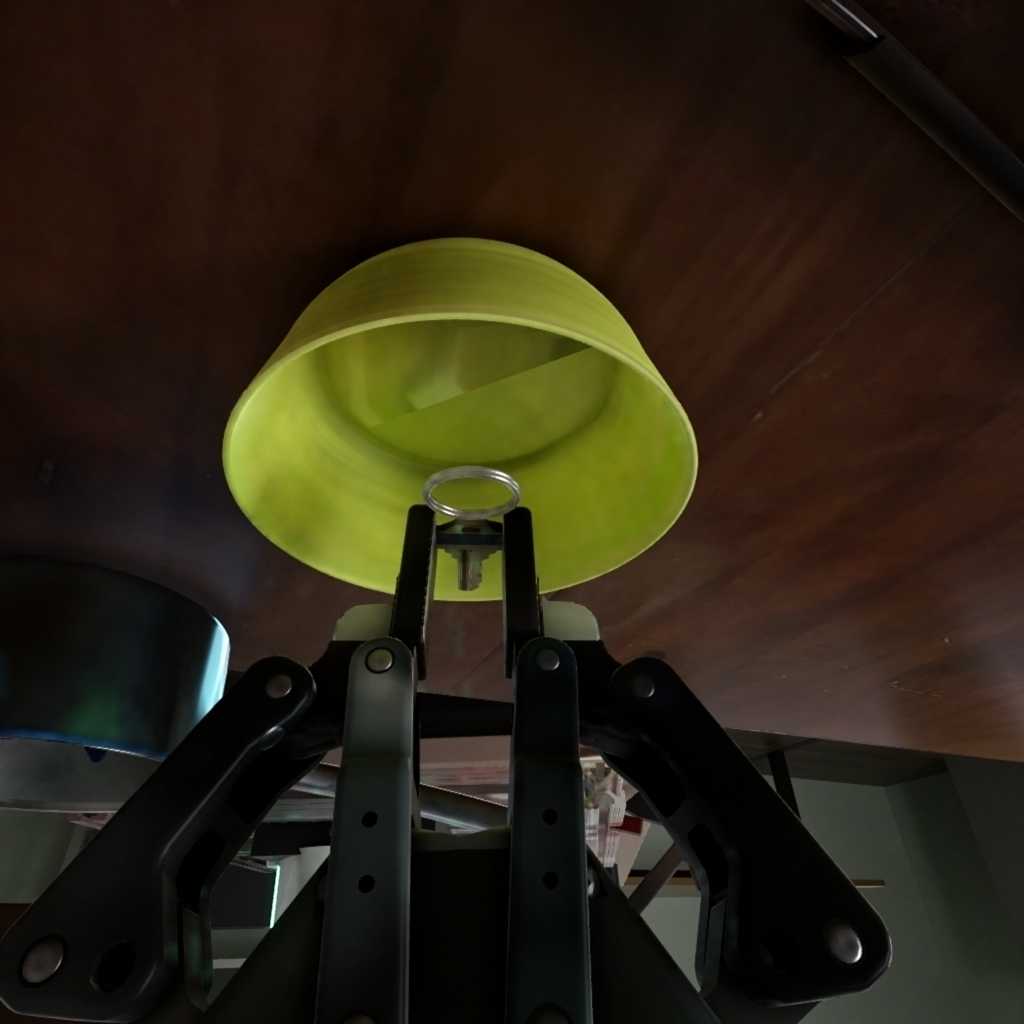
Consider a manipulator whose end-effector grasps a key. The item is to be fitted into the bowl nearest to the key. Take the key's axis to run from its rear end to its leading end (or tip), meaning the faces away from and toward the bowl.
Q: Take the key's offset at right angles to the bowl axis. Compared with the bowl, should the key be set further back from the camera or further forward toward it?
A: Further back
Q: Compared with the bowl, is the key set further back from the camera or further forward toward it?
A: Further forward
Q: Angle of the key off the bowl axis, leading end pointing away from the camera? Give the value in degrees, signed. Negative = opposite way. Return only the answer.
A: -7.9
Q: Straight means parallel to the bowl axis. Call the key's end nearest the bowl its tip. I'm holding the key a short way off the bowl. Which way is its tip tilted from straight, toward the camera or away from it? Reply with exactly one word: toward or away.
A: toward
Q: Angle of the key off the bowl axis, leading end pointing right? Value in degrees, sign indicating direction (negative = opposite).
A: 0.4
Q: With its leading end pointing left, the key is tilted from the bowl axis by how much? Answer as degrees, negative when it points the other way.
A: -0.4
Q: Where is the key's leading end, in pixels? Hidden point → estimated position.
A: [472, 511]
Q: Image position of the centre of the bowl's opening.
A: [465, 499]
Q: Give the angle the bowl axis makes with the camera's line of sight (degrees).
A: 54.3°
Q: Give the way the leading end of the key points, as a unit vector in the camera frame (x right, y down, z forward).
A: [-0.01, -0.89, 0.45]
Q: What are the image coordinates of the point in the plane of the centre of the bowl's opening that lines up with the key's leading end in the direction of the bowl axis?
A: [473, 484]
